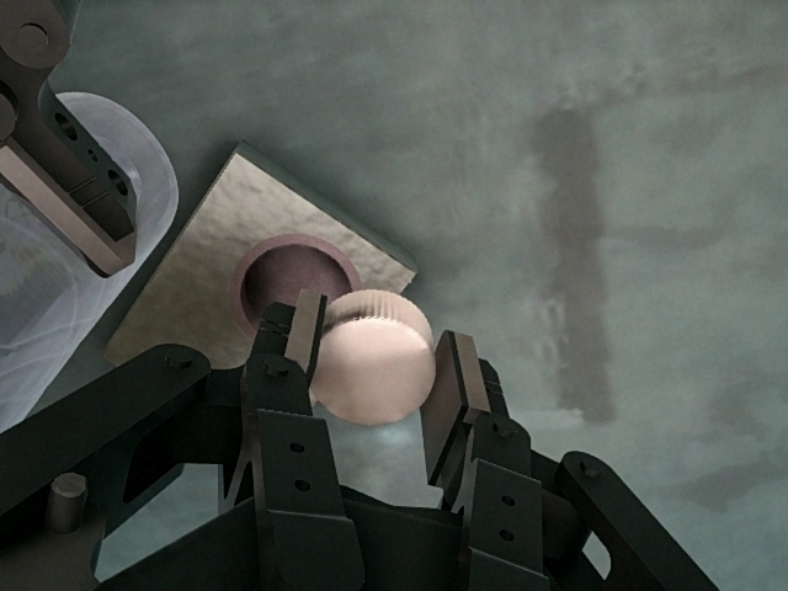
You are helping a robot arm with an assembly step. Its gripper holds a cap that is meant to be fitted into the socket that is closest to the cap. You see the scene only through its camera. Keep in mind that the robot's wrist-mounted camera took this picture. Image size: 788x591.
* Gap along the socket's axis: 0.053 m
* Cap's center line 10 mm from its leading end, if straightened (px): (372, 358)
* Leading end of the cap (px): (372, 341)

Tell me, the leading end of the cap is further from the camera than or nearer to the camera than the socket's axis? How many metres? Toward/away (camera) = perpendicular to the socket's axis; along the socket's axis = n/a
Nearer, 0.012 m

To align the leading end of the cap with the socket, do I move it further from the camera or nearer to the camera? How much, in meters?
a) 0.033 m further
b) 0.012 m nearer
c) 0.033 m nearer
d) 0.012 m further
d
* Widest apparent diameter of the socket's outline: 112 px
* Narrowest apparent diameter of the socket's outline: 102 px
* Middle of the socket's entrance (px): (296, 297)
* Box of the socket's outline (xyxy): [240, 244, 351, 347]

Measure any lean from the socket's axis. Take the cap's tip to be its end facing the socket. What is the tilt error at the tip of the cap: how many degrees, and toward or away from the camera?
5° toward the camera

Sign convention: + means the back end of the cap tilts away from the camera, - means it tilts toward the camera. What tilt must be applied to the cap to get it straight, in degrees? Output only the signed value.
-5
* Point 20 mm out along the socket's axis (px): (290, 322)
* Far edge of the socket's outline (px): (291, 347)
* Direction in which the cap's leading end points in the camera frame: [-0.01, -0.46, 0.89]
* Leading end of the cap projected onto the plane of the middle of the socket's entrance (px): (372, 271)
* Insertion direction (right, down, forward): [-0.03, -0.37, 0.93]
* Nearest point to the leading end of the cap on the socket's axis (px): (279, 372)
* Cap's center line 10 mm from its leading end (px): (371, 361)

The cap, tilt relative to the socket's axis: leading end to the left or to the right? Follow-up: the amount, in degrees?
0 degrees
